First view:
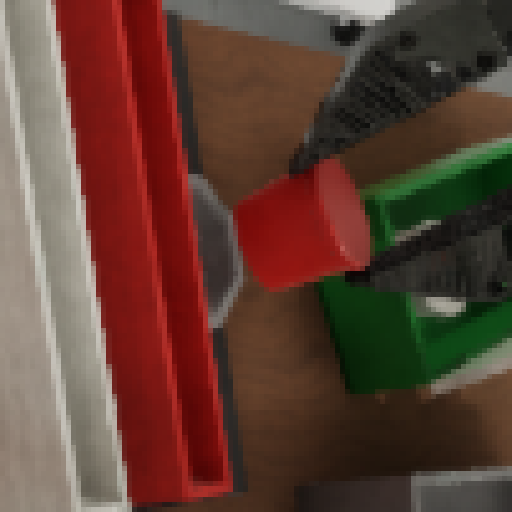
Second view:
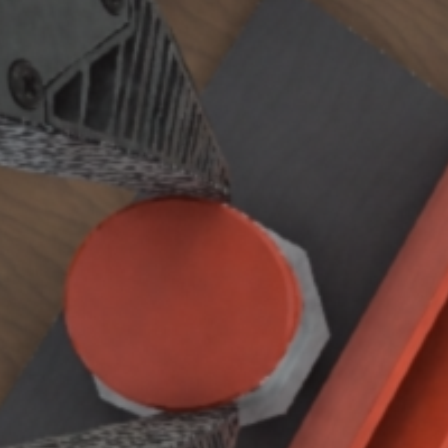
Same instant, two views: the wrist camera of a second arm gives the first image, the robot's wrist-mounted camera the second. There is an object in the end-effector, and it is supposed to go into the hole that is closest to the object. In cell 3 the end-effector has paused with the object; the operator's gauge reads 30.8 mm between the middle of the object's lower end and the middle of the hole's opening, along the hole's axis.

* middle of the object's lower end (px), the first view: (258, 245)
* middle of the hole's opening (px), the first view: (189, 251)
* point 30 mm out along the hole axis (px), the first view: (251, 236)
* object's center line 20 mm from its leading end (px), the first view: (309, 224)
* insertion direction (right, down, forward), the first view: [-0.78, 0.04, 0.62]
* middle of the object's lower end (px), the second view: (224, 303)
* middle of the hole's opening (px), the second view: (208, 320)
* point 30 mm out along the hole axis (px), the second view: (226, 321)
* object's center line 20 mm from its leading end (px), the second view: (200, 304)
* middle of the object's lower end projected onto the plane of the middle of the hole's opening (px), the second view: (206, 304)
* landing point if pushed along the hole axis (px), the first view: (194, 260)

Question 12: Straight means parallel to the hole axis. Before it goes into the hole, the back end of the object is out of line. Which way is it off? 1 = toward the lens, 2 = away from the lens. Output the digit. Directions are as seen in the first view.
2

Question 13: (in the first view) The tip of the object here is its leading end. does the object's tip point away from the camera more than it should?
no

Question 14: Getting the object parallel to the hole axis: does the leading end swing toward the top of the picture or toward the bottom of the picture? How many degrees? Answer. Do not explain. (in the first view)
8° up

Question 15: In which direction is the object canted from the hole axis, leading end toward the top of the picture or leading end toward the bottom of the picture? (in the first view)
down

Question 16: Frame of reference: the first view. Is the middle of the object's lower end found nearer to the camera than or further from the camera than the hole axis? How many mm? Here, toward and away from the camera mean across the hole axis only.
2 mm further

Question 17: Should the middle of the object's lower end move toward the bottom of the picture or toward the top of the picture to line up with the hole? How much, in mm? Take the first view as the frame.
3 mm up

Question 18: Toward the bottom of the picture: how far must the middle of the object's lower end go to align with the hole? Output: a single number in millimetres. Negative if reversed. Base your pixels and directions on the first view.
-3

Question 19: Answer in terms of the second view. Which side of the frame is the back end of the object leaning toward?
Left

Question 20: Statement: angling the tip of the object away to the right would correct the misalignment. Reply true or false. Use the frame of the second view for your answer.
false
